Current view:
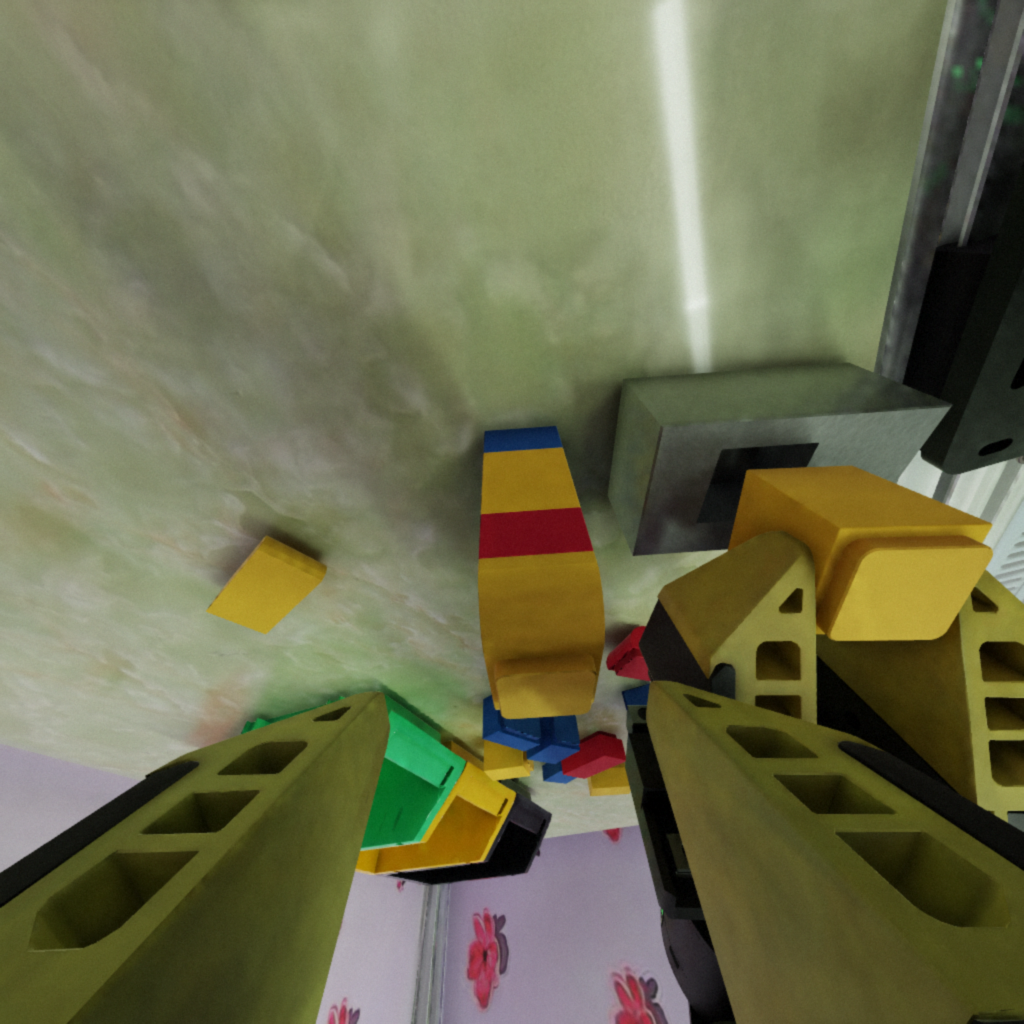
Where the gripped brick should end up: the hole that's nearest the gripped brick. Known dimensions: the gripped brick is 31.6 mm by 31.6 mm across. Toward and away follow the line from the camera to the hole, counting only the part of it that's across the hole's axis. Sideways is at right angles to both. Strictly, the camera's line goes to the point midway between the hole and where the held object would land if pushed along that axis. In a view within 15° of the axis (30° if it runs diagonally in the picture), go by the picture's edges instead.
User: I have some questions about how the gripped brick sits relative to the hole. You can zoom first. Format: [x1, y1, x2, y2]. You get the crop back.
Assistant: [550, 350, 890, 690]
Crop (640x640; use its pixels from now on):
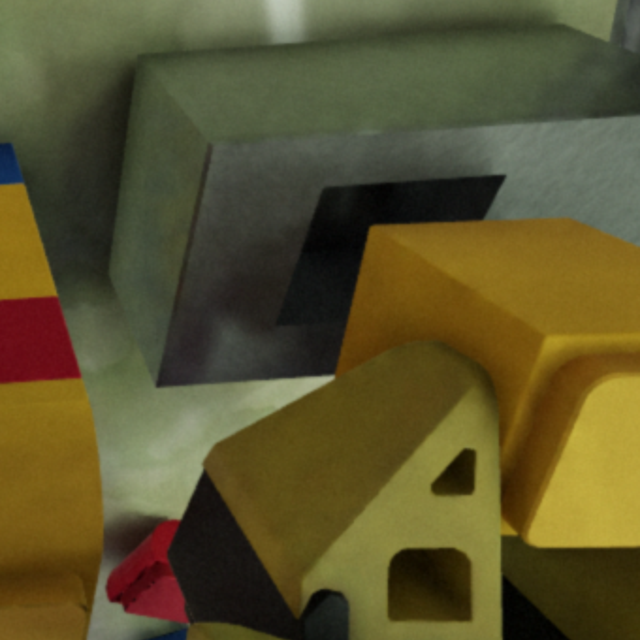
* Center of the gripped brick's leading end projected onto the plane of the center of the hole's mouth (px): (399, 262)
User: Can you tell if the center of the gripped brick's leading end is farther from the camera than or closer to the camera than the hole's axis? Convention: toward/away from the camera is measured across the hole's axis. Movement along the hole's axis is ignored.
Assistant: Farther
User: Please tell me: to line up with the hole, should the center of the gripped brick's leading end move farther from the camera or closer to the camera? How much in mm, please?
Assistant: Closer, 4 mm
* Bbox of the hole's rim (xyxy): [275, 174, 507, 326]
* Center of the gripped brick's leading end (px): (443, 306)
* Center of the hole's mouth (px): (382, 256)
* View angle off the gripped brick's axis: 42 deg
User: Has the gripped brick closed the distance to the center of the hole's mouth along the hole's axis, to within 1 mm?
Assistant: No
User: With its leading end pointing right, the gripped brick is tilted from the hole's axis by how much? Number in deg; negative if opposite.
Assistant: -7
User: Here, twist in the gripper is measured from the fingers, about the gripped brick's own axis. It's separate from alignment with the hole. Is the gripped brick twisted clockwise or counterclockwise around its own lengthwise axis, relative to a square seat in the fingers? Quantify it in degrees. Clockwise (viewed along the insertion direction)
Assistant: Counterclockwise, 1 deg
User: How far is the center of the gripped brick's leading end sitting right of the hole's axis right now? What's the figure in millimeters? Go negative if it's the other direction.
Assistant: 1
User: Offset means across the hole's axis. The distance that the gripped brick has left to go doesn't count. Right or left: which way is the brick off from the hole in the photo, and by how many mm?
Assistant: Right, 1 mm
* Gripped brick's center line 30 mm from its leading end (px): (580, 403)
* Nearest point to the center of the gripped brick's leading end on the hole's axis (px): (424, 299)
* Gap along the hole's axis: 13 mm
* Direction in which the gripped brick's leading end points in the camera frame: [0.05, -0.44, 0.90]
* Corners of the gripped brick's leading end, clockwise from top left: (369, 224), (569, 216), (509, 379), (332, 384)
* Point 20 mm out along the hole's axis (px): (448, 324)
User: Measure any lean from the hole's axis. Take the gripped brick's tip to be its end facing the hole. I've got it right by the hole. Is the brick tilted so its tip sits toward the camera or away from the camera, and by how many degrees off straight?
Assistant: Tip away from the camera, 12°
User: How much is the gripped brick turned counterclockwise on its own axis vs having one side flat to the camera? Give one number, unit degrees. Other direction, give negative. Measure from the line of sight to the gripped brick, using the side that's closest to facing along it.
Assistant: 36
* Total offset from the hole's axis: 4 mm
